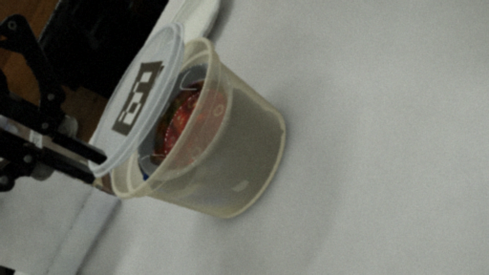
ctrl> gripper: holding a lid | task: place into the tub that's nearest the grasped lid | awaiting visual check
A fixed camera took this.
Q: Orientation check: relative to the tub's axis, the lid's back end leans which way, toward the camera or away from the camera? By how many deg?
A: 1° away
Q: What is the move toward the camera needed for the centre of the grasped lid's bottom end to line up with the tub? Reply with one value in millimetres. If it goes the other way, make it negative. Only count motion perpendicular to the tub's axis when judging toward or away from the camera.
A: 33
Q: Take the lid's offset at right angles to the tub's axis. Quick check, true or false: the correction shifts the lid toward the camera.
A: True
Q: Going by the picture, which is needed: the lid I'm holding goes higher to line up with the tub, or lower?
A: lower
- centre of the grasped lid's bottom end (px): [143, 102]
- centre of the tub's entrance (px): [157, 114]
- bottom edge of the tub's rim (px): [115, 188]
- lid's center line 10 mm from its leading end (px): [130, 95]
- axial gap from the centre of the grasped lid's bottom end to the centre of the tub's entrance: 3 mm
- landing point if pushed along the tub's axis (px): [146, 103]
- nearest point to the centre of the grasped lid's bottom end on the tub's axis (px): [154, 112]
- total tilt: 1°
